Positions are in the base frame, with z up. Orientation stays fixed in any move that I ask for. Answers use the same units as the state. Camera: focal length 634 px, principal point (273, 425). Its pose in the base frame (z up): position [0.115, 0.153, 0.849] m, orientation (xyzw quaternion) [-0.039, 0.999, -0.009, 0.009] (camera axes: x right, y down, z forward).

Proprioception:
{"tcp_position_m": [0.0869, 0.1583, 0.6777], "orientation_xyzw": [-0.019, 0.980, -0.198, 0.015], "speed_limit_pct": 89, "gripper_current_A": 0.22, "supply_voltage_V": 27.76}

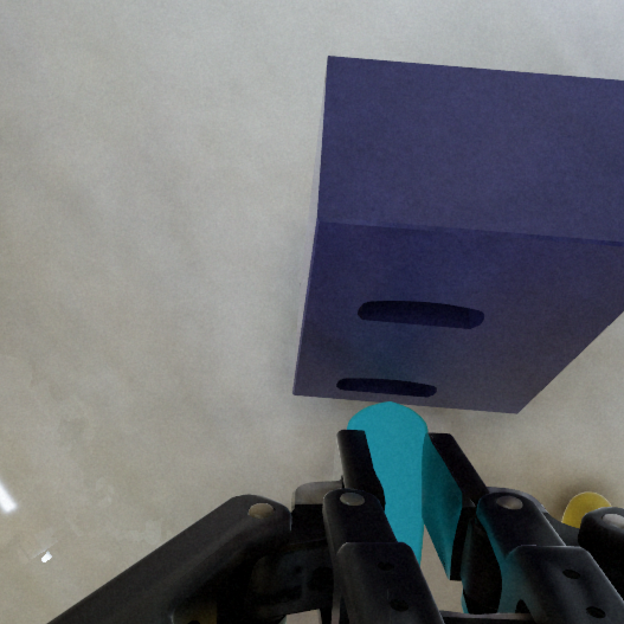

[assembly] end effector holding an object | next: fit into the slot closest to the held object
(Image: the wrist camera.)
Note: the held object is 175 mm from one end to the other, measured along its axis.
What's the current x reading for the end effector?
0.0869
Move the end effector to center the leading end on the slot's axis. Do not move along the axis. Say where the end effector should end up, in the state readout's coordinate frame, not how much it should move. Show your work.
Now at [0.0869, 0.1583, 0.6777]
Move by [0.0010, -0.0013, 0.0035]
x: 0.0869 + 0.0010 = 0.0879
y: 0.1583 - 0.0013 = 0.1570
z: 0.6777 + 0.0035 = 0.6812
Answer: [0.0879, 0.1570, 0.6812]
